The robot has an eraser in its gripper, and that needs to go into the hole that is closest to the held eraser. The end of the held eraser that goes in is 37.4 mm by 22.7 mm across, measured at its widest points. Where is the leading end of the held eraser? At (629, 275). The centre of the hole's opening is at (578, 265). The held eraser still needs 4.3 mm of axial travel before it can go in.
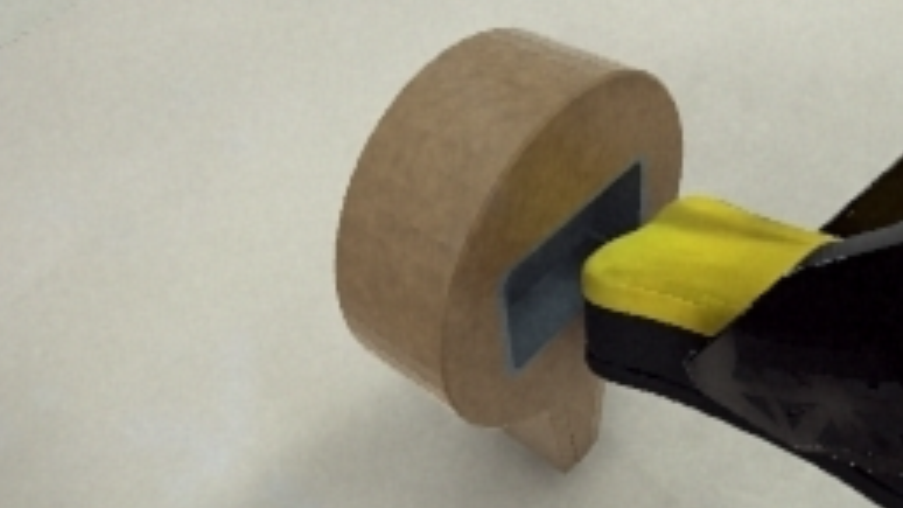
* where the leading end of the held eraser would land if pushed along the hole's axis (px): (610, 266)

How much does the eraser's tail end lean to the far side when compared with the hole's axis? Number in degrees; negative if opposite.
-8.8
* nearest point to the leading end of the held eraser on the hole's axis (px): (598, 275)

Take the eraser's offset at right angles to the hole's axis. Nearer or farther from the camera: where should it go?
nearer
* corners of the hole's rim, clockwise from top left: (501, 280), (643, 156), (637, 253), (514, 373)
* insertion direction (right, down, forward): [-0.76, -0.46, 0.47]

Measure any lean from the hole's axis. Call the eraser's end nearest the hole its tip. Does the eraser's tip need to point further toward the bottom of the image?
No

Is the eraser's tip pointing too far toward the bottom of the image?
Yes

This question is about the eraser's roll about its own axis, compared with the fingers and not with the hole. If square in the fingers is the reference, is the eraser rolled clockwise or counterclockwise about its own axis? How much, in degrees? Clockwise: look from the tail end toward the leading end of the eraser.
2.8 degrees clockwise
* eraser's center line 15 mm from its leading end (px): (696, 299)
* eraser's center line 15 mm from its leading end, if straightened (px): (696, 310)

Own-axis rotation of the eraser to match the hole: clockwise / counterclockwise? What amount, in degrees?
10.5 degrees counterclockwise
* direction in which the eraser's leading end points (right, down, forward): [-0.72, -0.33, 0.61]
